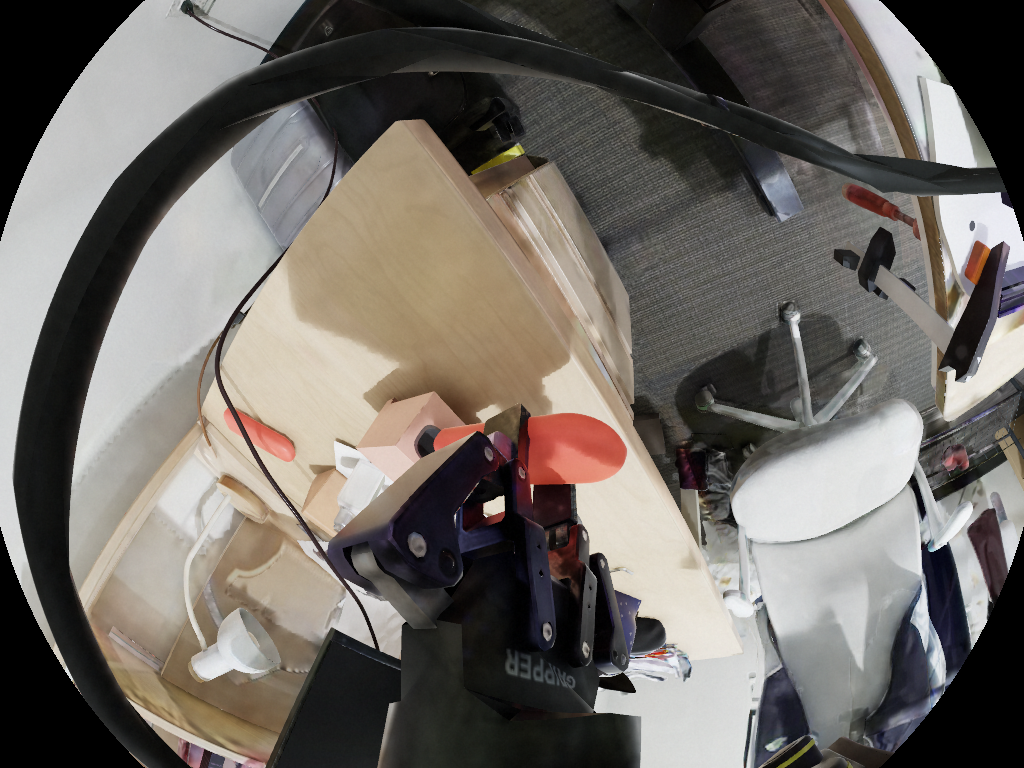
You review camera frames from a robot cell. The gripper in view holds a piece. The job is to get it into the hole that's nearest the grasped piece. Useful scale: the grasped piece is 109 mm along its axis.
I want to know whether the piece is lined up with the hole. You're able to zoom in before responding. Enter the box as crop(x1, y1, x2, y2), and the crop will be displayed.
crop(370, 310, 650, 590)
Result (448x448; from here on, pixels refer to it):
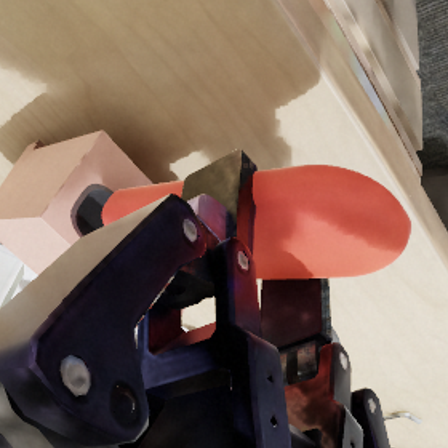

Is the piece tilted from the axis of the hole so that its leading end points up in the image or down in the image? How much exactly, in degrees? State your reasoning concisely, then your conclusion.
Leading end at (143, 234)
50 mm back along its center line: (237, 230)
If it were straight, that would be at (238, 230)
The difference has a component of 0.7 px up in the image
At about 3.15 px/mm, that's 0.7 / 3.15 = 0.2 mm
Its rear end leans asin(0.2 / 50) = 0° that way
=> 0°

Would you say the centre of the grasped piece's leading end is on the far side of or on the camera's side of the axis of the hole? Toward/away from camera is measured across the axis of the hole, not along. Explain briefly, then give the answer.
Leading end at (143, 234), hole at (120, 236)
Gap along the axis ≈ 12.6 mm
Pushed straight in, it lands at (124, 235)
Its miss has a component of 3.8 px away from the camera
Scale that way ≈ 2.08 px/mm
Offset = 3.8 / 2.08 = 1.8 mm
=> far side

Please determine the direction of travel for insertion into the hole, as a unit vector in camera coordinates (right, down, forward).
[-0.71, 0.17, 0.69]

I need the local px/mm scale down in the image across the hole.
2.5

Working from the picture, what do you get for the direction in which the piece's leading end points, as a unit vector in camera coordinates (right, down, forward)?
[-0.70, 0.17, 0.69]

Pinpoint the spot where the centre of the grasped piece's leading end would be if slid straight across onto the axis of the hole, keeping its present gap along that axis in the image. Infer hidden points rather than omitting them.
(139, 236)
